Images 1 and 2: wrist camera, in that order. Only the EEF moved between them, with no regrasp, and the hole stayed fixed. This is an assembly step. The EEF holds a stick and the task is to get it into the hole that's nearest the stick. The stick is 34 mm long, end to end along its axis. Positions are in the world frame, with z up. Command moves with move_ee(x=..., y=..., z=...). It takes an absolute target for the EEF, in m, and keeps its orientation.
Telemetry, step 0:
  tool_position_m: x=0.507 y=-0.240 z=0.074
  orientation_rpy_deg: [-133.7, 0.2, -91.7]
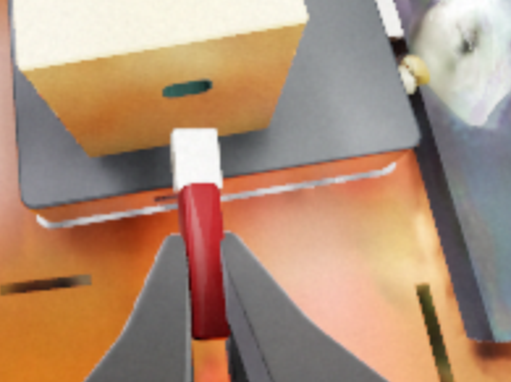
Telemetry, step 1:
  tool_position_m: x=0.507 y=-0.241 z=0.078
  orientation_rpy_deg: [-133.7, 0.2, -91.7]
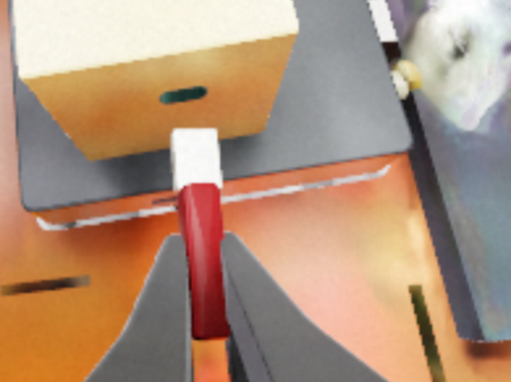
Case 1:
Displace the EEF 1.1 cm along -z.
move_ee(x=0.507, y=-0.241, z=0.067)
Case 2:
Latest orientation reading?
[-133.7, 0.2, -91.7]
